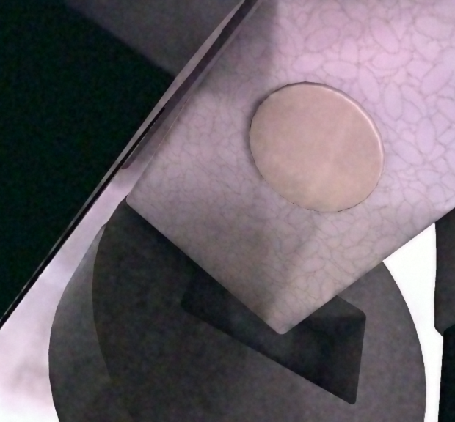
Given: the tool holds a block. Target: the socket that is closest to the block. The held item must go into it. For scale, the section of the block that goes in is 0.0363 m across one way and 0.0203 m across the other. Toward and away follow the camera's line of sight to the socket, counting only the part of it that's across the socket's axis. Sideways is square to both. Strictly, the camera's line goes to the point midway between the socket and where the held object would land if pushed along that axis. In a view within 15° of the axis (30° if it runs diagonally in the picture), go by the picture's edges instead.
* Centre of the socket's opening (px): (282, 310)
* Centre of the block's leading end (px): (228, 238)
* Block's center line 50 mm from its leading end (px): (410, 41)
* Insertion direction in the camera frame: [-0.52, 0.55, 0.65]
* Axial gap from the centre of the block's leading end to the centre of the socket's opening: 4 mm
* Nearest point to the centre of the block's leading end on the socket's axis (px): (294, 301)
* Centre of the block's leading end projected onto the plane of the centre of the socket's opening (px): (218, 249)
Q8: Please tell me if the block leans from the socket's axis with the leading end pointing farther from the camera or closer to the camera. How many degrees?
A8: Farther, 1 degree
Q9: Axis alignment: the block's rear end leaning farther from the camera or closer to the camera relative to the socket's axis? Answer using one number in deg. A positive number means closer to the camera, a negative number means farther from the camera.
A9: 1
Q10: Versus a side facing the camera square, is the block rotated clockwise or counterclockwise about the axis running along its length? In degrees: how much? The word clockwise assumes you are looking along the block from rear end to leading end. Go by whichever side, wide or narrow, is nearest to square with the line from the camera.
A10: Counterclockwise, 2 degrees
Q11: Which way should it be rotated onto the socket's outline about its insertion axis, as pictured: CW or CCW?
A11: CCW
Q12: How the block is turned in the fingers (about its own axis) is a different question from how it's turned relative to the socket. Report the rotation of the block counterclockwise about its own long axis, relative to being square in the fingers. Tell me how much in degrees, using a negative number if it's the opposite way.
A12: -15
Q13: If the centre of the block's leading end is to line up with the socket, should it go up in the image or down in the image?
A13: Down
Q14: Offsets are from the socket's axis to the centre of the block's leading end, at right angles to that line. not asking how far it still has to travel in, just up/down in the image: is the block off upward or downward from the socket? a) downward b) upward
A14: b
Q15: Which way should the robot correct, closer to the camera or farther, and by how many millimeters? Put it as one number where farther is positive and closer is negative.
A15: +2 mm
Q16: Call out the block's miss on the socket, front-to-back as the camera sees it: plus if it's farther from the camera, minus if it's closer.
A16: -2 mm
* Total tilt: 1 degree
